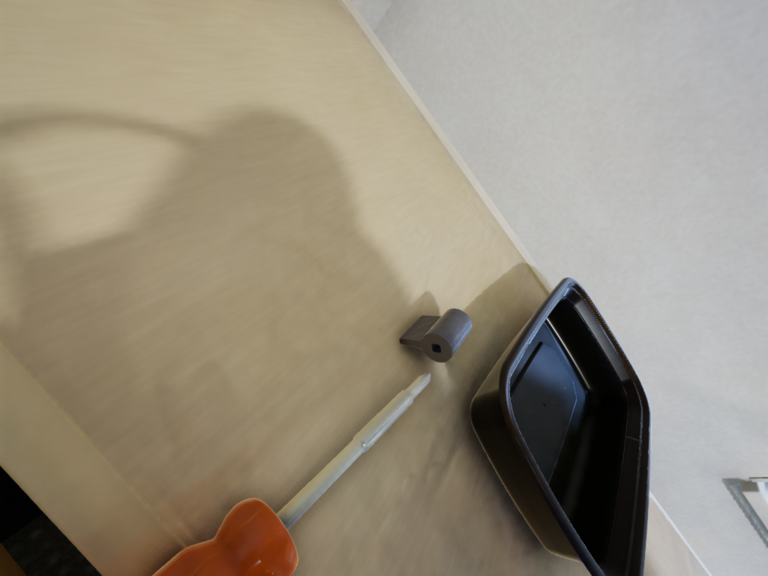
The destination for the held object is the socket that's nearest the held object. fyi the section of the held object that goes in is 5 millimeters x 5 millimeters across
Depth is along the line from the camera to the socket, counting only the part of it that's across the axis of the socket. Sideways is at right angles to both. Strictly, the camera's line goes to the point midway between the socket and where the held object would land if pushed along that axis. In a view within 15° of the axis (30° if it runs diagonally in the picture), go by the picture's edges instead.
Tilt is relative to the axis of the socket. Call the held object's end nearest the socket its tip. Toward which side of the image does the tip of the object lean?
Right
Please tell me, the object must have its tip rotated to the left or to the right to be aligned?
To the left.
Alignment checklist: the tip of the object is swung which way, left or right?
right
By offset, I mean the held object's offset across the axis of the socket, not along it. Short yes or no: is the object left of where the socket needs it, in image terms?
No
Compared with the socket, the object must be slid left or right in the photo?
Left
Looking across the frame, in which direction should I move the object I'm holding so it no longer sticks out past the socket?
To the left.
